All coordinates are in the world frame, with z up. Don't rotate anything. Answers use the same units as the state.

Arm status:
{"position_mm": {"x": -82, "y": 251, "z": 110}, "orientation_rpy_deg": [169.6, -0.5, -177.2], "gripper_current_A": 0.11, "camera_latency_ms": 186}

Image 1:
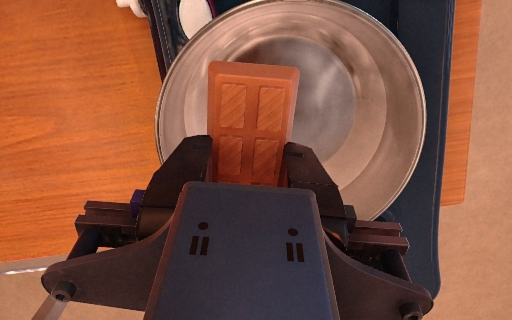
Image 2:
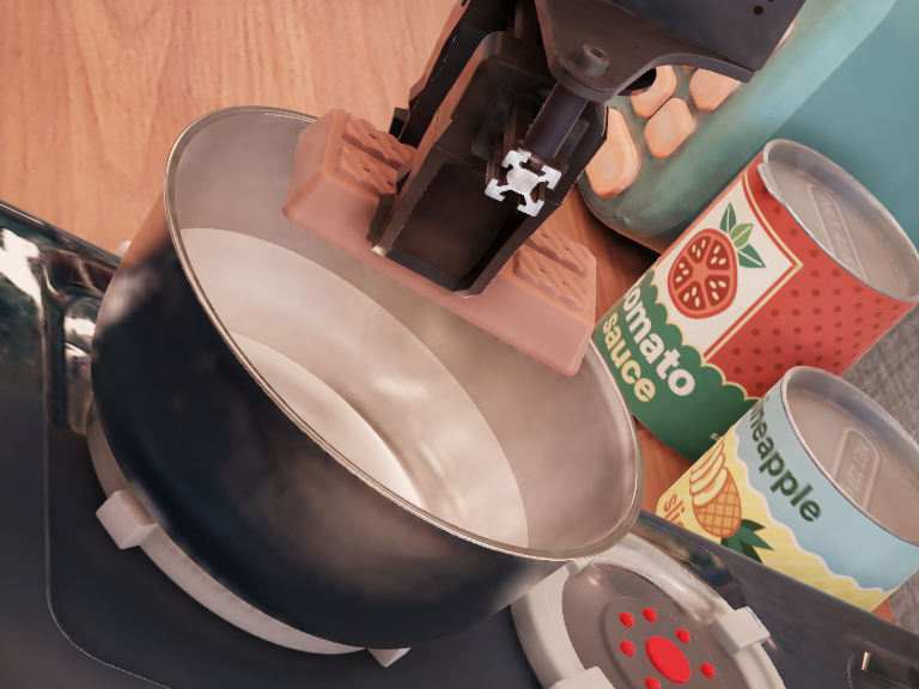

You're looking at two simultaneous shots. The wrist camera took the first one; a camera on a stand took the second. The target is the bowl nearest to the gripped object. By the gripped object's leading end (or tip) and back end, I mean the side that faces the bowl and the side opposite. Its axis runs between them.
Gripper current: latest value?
0.11 A
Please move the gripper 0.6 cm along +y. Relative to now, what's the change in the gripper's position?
{"x": 0, "y": 6, "z": 0}
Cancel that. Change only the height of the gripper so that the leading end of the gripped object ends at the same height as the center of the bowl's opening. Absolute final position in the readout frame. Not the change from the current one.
{"x": -82, "y": 251, "z": 104}
